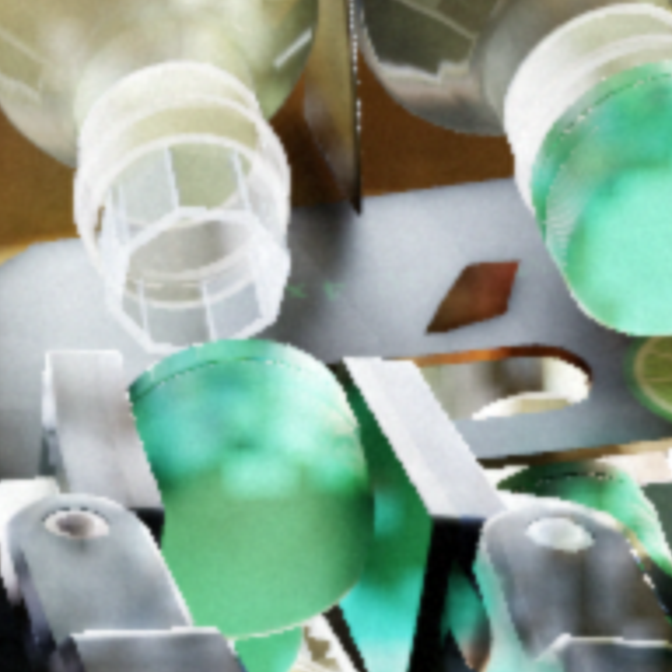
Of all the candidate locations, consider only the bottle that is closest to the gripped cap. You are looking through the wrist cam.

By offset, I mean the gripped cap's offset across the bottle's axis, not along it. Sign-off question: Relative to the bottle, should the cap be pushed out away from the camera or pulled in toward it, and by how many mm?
In toward the camera, 2.3 mm
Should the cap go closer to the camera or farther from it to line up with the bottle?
Closer
